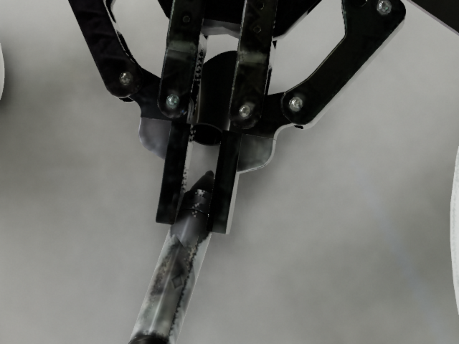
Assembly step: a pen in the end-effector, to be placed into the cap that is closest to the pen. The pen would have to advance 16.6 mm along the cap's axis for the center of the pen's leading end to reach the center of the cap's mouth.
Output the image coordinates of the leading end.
[210, 171]
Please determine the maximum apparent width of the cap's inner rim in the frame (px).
35
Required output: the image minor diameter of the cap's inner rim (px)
19
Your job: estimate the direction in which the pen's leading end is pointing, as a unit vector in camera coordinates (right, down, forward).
[0.18, -0.55, 0.81]
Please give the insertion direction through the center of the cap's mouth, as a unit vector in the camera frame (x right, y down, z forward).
[0.19, -0.82, 0.53]
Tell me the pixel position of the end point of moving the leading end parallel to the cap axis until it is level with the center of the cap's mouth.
[219, 136]
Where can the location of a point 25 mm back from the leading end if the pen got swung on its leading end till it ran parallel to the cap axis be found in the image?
[197, 225]
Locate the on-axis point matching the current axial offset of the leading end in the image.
[197, 169]
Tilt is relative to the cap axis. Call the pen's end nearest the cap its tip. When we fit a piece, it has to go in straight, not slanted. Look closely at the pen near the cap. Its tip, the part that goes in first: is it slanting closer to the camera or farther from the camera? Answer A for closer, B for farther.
B
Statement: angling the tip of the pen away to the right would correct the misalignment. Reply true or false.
false
